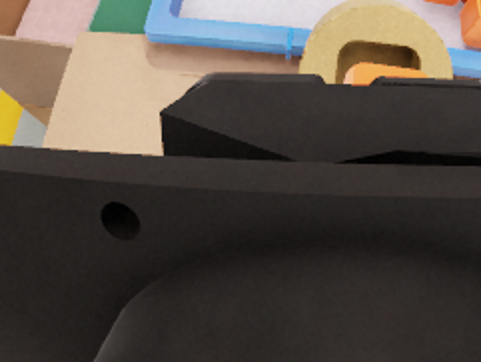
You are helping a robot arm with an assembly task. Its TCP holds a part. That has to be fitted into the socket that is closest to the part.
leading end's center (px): (384, 107)
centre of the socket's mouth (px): (376, 83)
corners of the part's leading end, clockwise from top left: (347, 59), (434, 71), (417, 151), (336, 141)
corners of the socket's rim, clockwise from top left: (339, 38), (423, 48), (410, 126), (330, 117)
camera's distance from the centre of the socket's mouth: 19.3 cm
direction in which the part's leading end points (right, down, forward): [0.05, -0.34, 0.94]
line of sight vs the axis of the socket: 17°
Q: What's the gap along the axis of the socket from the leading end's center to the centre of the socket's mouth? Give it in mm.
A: Unclear at this size: roughly 15 to 35 mm. A closer look would help.
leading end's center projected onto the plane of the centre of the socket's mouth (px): (377, 84)
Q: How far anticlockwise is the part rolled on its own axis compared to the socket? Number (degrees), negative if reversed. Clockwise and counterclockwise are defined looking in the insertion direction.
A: -1
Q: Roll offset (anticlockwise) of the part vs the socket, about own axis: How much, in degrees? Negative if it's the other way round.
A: -1
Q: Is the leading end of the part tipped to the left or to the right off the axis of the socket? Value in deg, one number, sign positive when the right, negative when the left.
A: 0
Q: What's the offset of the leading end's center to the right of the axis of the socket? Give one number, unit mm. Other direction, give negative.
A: +0.4
